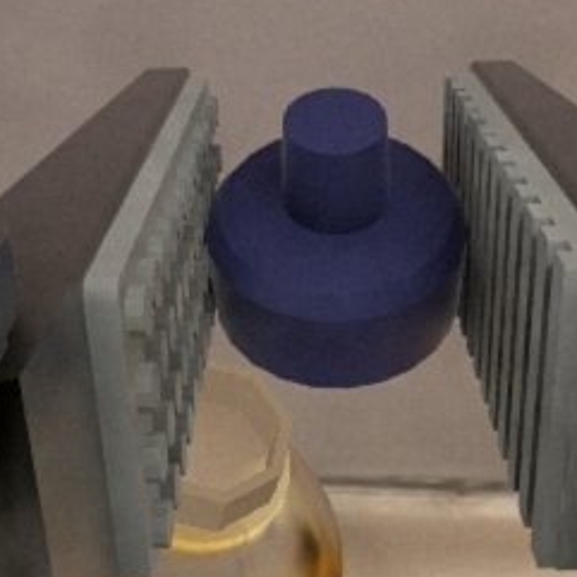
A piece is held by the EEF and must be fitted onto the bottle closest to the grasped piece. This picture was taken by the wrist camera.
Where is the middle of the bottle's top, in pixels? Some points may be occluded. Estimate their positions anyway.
[211, 425]
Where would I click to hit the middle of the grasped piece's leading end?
[336, 288]
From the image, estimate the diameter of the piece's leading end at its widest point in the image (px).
245 px
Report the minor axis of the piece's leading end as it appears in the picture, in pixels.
185 px
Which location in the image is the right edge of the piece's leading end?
[457, 310]
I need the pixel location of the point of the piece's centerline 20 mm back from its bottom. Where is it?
[335, 137]
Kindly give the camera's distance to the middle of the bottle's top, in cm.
11.3 cm
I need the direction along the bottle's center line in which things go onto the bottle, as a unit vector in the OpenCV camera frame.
[-0.25, 0.65, 0.71]
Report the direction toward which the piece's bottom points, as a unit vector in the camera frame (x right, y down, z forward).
[0.01, 0.66, 0.75]
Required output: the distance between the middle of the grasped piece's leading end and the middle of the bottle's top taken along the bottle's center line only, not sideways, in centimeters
2.28 cm
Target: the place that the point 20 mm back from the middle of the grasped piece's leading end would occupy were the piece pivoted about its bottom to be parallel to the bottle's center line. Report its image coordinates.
[396, 141]
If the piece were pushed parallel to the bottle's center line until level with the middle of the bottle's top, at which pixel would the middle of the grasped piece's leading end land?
[287, 411]
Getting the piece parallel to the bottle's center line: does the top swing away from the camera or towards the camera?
away
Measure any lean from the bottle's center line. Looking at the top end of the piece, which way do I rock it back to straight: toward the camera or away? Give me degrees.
Away from the camera, 4°
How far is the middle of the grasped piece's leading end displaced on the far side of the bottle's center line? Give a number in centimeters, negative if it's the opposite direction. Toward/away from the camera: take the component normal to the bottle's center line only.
0.54
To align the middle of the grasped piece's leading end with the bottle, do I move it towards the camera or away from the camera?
towards
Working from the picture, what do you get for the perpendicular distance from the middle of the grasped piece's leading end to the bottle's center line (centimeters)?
0.95 cm
